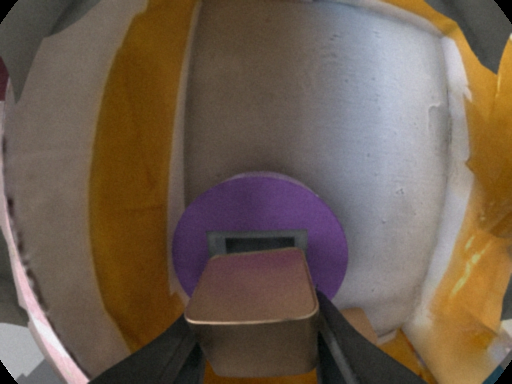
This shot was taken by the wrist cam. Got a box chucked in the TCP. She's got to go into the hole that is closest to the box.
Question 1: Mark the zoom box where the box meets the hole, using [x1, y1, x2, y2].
[170, 164, 390, 384]
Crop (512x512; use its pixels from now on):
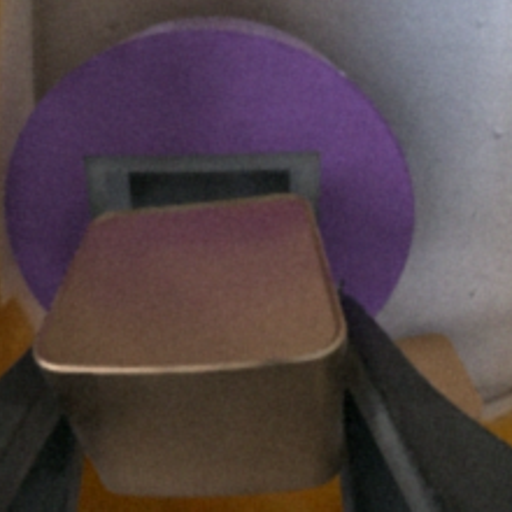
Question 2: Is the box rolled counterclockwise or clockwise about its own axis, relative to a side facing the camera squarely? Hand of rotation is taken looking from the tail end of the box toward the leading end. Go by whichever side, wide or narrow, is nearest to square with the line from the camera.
counterclockwise
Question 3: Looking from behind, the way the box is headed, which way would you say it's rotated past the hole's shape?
Counterclockwise.
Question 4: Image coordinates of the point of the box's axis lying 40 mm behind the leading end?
(202, 415)
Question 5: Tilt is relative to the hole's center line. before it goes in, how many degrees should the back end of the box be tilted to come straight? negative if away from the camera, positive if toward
+4°
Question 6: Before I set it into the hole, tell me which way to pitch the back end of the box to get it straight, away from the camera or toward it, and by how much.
Toward the camera by 4°
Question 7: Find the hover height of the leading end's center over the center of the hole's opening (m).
0.0122 m
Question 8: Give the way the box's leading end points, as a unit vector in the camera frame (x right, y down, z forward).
[0.05, -0.24, 0.97]
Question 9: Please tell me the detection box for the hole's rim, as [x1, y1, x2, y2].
[102, 168, 301, 306]
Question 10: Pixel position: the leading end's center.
(210, 274)
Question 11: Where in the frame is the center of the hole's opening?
(204, 246)
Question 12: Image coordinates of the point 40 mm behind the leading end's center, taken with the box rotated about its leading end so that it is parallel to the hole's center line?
(197, 406)
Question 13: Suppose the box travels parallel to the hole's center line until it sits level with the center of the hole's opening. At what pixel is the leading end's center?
(213, 247)
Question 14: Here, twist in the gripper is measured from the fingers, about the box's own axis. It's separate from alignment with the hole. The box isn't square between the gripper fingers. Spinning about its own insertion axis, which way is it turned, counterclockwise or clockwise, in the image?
counterclockwise
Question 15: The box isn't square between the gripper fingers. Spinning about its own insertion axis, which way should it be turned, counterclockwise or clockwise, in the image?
clockwise
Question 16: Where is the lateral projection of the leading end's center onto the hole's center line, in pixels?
(201, 273)
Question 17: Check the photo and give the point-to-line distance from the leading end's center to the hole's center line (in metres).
0.0023 m
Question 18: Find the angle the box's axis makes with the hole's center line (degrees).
4°
